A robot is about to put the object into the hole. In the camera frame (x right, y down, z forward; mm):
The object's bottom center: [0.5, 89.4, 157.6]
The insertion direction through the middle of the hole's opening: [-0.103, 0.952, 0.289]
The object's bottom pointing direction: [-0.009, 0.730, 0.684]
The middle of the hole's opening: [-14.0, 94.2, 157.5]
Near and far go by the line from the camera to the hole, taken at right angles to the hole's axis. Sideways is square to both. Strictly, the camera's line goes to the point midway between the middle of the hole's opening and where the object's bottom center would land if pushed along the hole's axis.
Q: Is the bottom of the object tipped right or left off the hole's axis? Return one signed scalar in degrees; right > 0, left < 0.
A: 3
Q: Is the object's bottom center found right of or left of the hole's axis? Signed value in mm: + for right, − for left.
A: 14
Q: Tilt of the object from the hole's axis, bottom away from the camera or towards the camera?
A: Away
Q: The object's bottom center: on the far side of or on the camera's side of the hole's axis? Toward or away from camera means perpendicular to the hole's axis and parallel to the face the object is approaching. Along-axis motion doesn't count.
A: Far side
